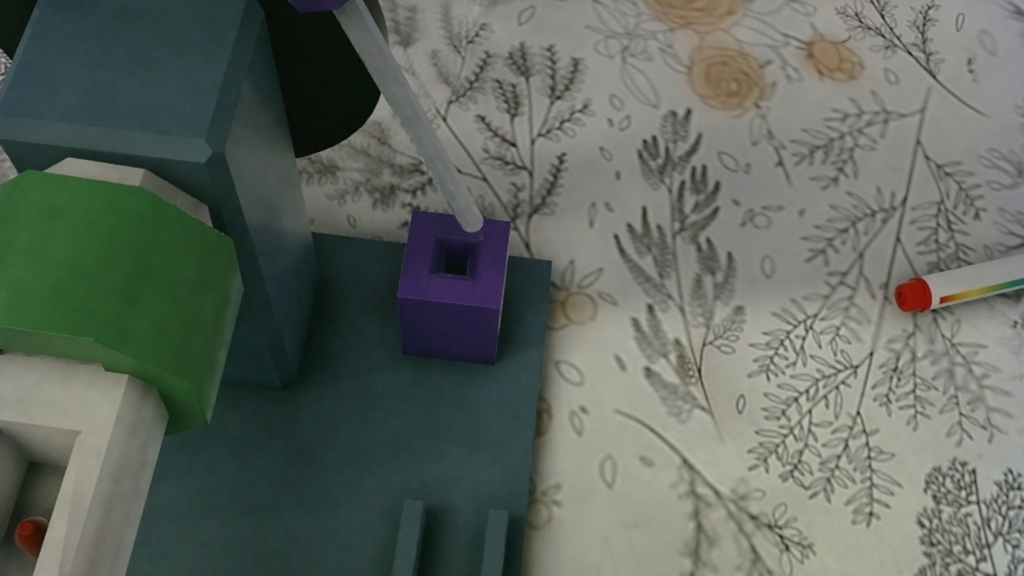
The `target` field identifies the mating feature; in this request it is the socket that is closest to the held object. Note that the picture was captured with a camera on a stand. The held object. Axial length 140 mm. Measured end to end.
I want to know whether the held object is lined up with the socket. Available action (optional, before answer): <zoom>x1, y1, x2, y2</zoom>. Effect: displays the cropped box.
<zoom>330, 100, 550, 320</zoom>
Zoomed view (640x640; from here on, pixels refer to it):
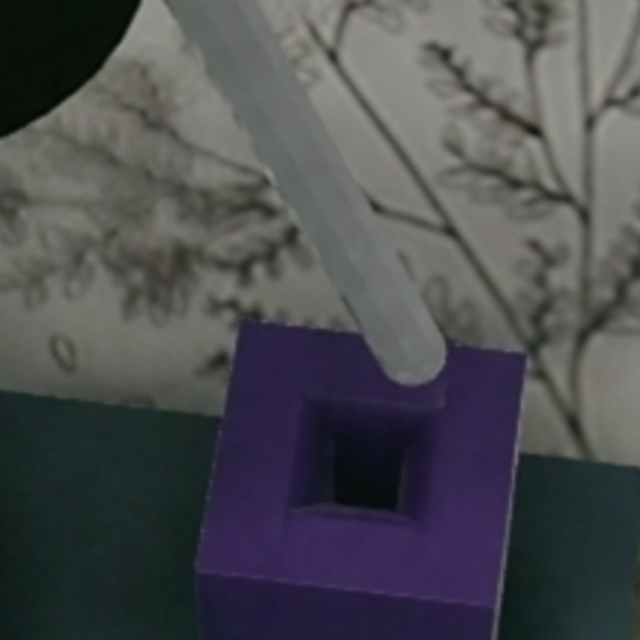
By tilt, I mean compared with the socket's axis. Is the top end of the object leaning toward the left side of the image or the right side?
Left side
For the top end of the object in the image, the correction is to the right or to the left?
right
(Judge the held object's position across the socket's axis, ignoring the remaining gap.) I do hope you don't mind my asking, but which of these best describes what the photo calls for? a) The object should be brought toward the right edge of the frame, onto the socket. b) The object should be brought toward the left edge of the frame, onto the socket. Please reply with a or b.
b
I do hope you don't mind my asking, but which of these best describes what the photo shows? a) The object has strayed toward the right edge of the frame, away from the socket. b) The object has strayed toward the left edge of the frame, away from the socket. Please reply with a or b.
a
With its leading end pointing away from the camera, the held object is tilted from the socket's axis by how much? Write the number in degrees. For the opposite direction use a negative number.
+2
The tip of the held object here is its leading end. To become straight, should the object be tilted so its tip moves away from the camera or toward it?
It should be tilted so its tip moves toward the camera.
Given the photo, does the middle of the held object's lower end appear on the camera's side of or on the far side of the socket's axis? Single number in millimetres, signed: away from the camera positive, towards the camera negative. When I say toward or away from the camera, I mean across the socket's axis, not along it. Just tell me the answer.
-6.0
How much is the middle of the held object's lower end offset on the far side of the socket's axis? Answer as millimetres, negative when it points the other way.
-6.0
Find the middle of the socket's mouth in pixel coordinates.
[364, 458]
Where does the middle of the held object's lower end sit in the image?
[420, 367]
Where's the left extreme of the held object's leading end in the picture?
[391, 371]
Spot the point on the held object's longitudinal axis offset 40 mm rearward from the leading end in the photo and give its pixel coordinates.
[258, 85]
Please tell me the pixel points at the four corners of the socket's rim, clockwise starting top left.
[310, 396], [436, 411], [420, 522], [292, 507]
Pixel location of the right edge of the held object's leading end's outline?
[450, 364]
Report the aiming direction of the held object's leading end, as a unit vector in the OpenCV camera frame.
[0.25, 0.43, 0.87]
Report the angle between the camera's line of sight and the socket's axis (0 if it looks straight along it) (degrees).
30°
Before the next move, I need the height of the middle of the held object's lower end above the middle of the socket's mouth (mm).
25.4 mm
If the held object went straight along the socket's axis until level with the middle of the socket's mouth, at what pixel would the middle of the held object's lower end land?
[413, 520]
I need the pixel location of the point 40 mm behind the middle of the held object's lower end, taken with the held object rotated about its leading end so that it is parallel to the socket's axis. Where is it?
[435, 61]
